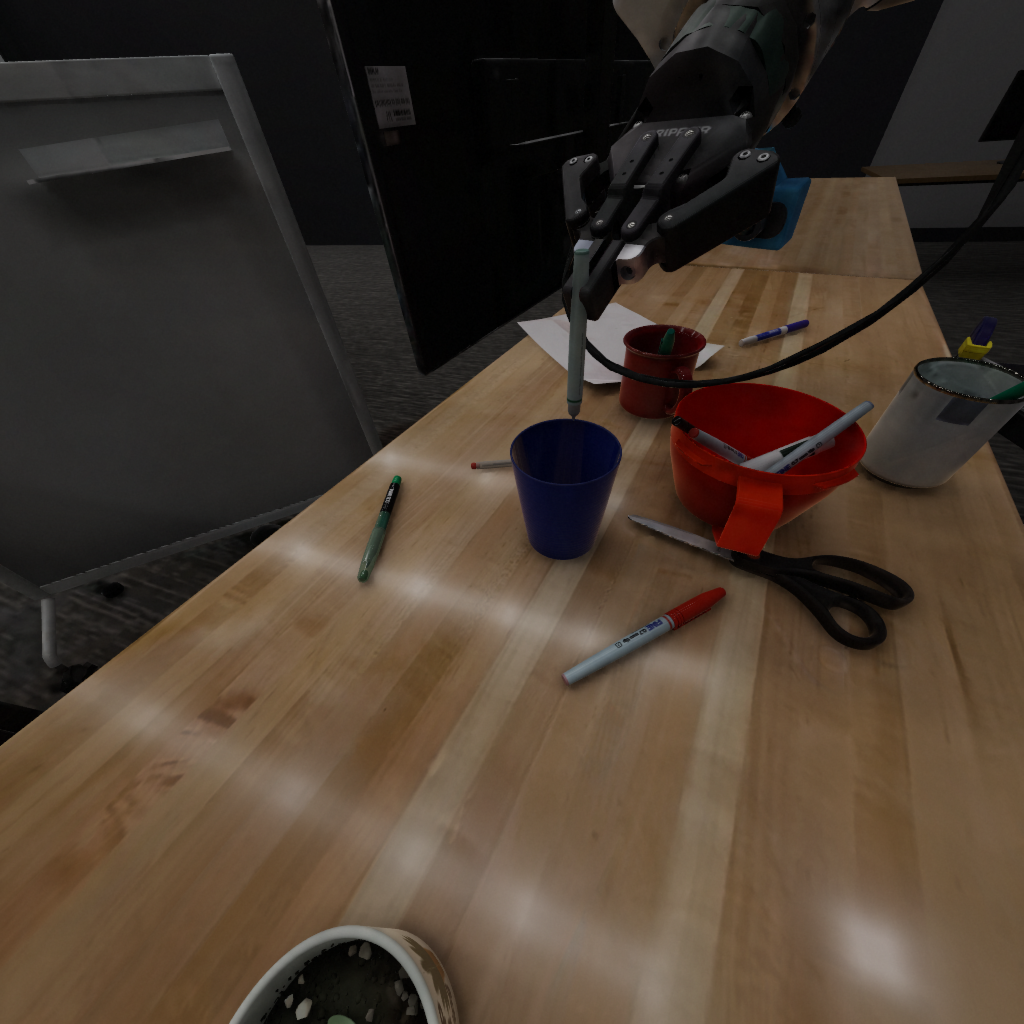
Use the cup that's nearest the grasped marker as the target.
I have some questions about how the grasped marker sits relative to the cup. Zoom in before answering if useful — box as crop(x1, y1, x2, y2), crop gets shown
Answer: crop(470, 350, 670, 550)
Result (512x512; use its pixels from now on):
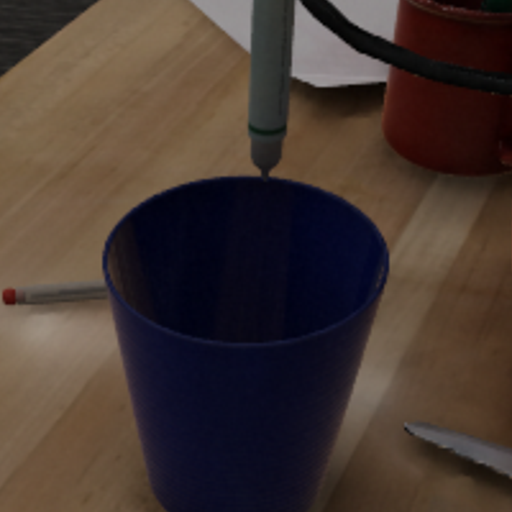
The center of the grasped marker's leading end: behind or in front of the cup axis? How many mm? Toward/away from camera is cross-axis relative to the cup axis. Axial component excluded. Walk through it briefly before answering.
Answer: Bottom at (264, 180), cup at (243, 252)
Gap along the axis ≈ 17.2 mm
Pushed straight in, it lands at (261, 231)
Its miss has a component of 21.4 px away from the viewer
Scale that way ≈ 2.04 px/mm
Offset = 21.4 / 2.04 = 10.5 mm
=> behind, 10.5 mm
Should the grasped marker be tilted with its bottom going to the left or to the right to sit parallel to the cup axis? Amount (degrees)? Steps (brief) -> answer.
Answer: Bottom at (264, 180)
30 mm back along its center line: (270, 80)
If it were straight, that would be at (270, 80)
The difference has a component of 0.4 px to the left
At about 3.9 px/mm, that's 0.4 / 3.9 = 0.1 mm
Its top leans asin(0.1 / 30) = 0° that way
=> 0°
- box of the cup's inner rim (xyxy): [107, 177, 384, 341]
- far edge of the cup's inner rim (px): (247, 177)
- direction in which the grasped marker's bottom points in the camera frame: [0.07, 0.70, 0.71]
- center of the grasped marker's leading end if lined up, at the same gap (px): (245, 201)
